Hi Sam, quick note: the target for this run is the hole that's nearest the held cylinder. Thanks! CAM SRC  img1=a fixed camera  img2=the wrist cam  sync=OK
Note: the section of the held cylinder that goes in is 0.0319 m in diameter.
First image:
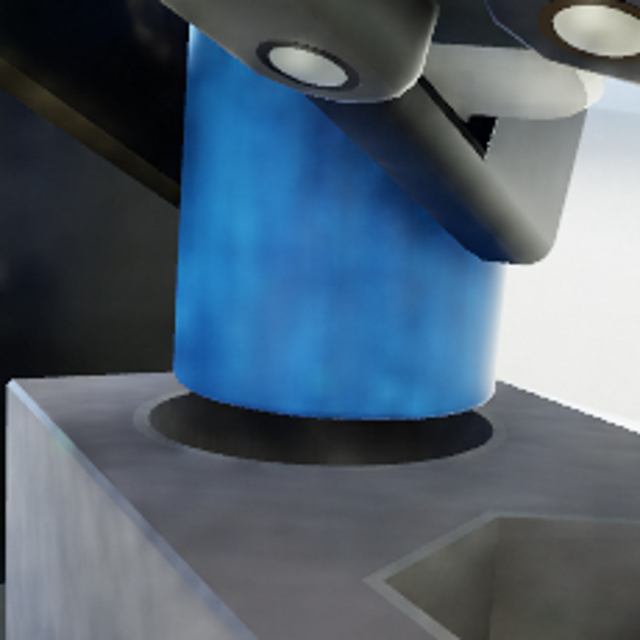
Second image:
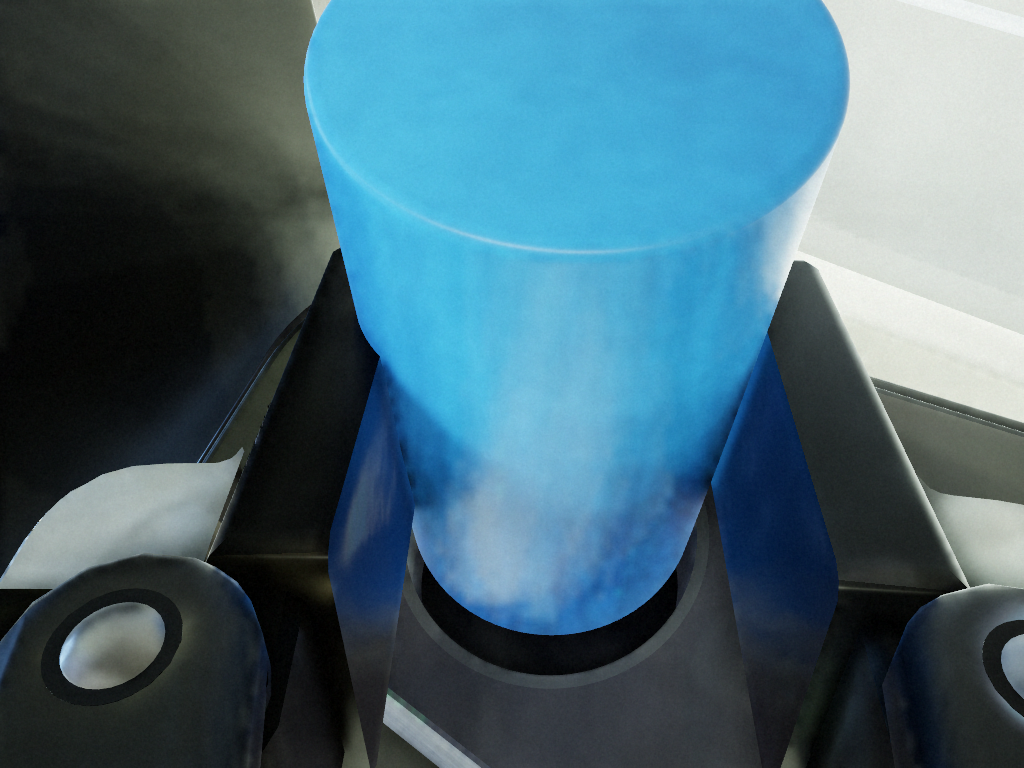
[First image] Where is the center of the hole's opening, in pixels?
[324, 418]
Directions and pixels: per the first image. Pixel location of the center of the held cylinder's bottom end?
[336, 384]
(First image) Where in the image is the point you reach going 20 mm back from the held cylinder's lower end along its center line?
[349, 181]
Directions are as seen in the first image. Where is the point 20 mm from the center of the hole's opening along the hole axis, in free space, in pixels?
[334, 214]
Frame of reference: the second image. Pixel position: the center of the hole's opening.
[550, 527]
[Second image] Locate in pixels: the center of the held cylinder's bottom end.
[551, 499]
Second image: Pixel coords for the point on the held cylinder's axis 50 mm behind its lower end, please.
[568, 180]
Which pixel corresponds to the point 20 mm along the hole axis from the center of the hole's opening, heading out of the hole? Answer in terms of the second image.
[553, 445]
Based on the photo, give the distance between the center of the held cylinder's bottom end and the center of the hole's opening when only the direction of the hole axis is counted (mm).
3.2 mm
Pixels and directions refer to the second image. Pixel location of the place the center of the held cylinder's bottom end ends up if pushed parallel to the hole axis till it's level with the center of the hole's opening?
[551, 510]
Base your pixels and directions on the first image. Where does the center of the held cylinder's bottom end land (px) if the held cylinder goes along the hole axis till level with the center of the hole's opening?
[334, 415]
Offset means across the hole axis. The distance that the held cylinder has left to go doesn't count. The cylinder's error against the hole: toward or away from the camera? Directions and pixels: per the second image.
Away
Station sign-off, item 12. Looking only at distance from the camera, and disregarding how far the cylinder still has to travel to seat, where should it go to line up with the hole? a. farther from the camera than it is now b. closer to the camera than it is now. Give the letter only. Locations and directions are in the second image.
b
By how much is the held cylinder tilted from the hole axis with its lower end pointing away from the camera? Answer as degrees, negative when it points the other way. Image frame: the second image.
-1
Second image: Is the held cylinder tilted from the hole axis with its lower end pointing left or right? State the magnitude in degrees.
Left, 1 degree
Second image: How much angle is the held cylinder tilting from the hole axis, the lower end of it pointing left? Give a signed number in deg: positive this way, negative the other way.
1
